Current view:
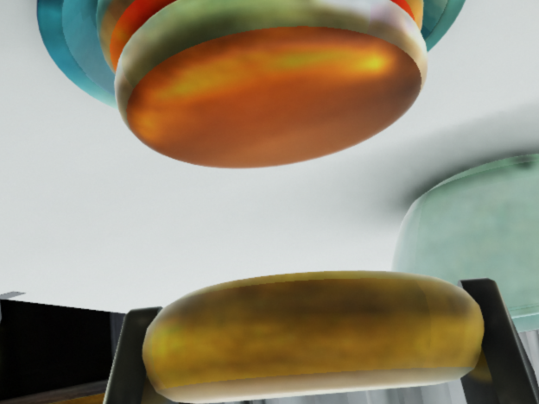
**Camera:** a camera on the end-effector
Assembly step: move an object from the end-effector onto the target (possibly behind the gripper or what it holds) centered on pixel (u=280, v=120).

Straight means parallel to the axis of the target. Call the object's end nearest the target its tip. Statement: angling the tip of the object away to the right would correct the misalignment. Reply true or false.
false
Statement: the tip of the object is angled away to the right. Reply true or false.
true
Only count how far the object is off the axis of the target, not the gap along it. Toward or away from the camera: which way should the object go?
Away from the camera
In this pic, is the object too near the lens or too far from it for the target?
Too near
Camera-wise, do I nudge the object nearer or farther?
farther
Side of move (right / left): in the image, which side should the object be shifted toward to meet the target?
Left
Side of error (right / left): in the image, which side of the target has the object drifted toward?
Right
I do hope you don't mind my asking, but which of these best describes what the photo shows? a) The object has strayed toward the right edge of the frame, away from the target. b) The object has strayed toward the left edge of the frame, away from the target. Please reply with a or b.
a
